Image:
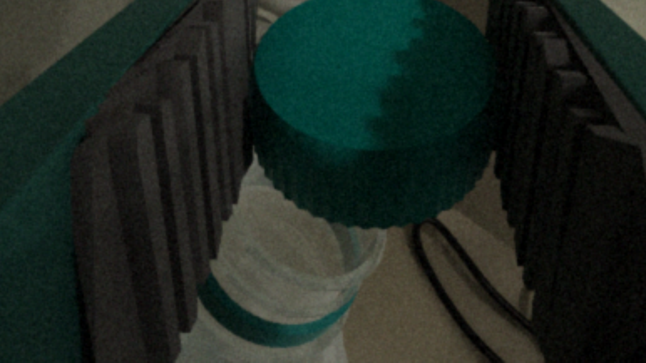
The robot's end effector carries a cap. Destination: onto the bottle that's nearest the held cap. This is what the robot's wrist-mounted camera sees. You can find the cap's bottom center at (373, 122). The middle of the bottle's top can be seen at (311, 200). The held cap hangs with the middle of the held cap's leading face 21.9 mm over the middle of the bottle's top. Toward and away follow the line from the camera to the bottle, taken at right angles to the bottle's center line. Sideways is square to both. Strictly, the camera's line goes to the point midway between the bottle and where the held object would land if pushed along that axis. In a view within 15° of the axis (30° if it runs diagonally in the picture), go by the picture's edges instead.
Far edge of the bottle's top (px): (347, 151)
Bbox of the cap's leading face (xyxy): [252, 45, 492, 229]
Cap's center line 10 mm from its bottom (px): (375, 67)
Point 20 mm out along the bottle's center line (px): (372, 117)
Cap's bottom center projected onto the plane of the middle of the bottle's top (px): (304, 215)
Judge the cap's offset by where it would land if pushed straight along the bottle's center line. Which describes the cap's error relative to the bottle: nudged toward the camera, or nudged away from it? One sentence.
It's nudged toward the camera.
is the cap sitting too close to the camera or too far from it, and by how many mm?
too close to the camera, 3 mm
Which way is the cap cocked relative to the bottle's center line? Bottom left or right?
Right
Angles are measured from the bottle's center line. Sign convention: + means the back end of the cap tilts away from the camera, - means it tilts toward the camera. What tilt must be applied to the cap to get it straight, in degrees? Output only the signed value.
+16
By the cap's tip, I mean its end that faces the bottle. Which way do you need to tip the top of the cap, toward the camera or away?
away
